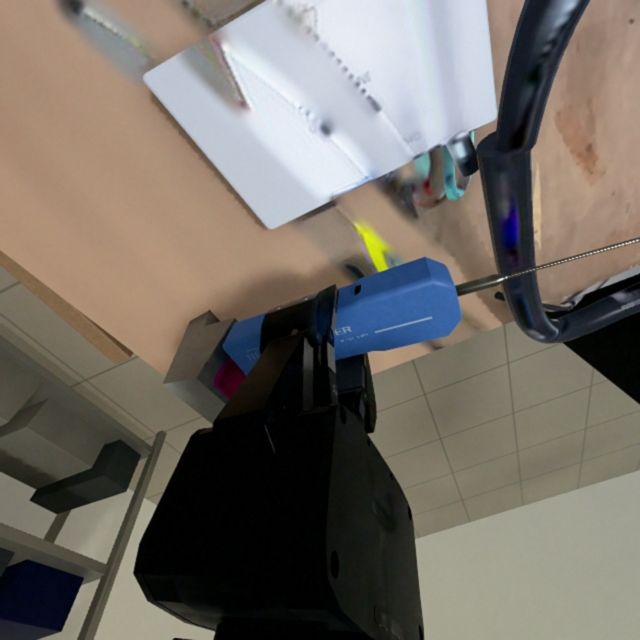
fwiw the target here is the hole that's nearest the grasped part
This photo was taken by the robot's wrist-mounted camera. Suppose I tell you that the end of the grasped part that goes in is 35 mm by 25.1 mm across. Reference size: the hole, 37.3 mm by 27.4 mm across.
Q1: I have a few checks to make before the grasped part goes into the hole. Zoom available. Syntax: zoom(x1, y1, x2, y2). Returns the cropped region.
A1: zoom(180, 210, 470, 500)
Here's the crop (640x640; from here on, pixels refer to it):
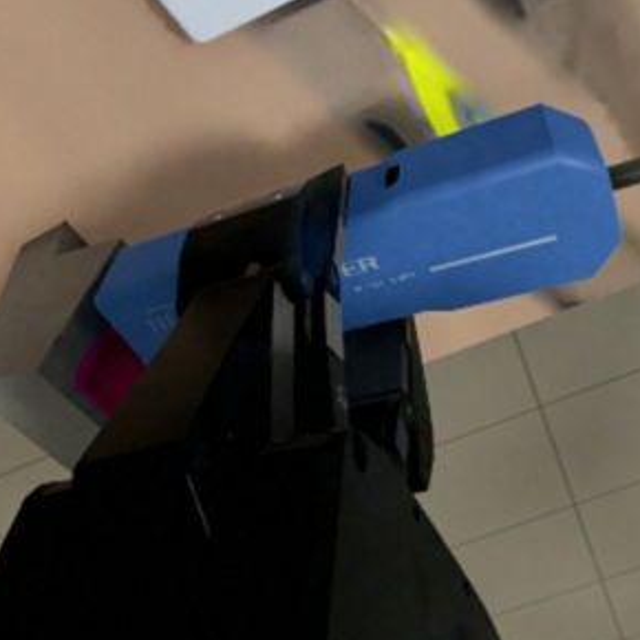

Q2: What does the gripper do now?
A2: Swing the grasped part's rear end 4° down in the image and 8° closer to the camera, pivoting on its leading end. Shift the grasped part 21.0 mm down in the image and 2.7 mm farther from the camera. Then guide it straight in.

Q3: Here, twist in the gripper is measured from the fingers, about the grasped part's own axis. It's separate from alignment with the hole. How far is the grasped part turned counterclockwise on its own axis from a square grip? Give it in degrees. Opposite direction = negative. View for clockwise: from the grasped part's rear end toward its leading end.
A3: 0
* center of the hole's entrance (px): [139, 382]
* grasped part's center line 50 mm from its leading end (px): [279, 272]
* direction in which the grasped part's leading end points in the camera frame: [-0.90, 0.26, 0.36]
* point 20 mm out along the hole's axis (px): [188, 375]
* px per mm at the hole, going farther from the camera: 2.4
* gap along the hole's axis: 4.9 mm
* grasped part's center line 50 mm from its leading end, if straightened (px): [269, 285]
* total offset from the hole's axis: 21.2 mm
